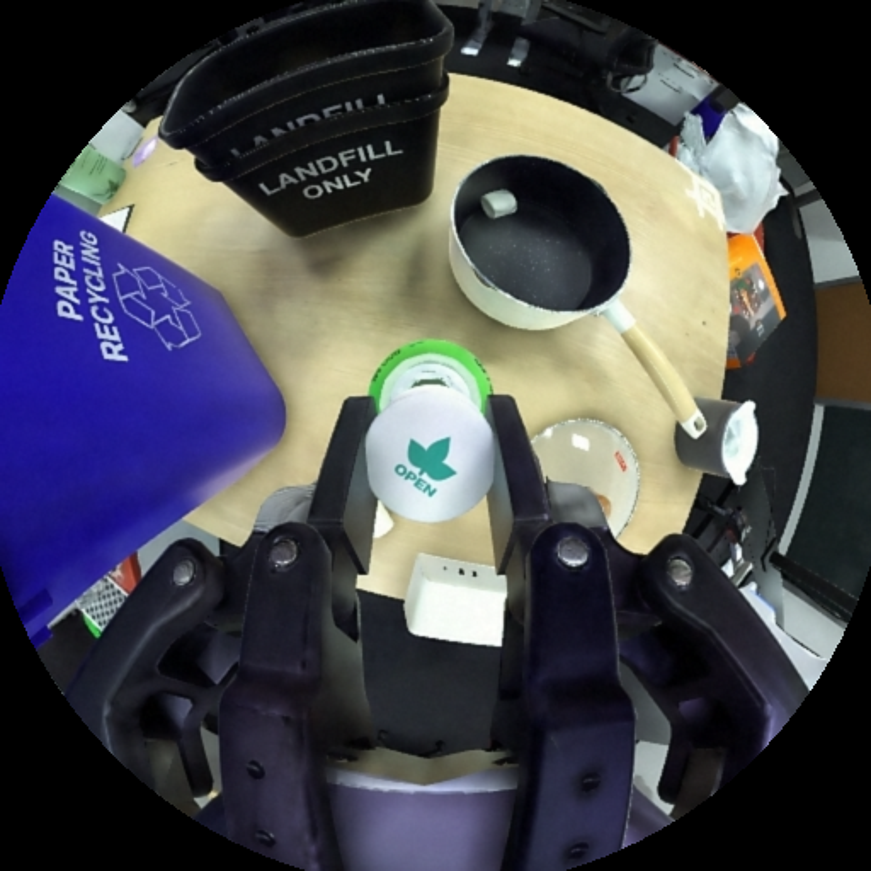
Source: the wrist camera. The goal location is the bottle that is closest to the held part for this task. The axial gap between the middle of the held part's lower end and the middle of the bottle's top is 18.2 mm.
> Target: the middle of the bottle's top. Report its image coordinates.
[429, 407]
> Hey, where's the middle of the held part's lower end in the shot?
[431, 439]
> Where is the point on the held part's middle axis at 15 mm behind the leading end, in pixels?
[430, 454]
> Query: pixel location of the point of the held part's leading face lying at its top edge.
[431, 384]
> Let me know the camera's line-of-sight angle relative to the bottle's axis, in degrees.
3
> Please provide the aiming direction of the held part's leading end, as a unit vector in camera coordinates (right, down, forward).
[0.01, -0.21, 0.98]
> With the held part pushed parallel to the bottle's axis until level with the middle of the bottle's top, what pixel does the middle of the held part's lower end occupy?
[432, 430]
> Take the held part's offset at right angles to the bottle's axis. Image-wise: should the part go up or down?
Up
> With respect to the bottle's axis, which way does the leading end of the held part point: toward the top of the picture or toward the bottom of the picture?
up
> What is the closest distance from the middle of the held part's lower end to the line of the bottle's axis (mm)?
7.7
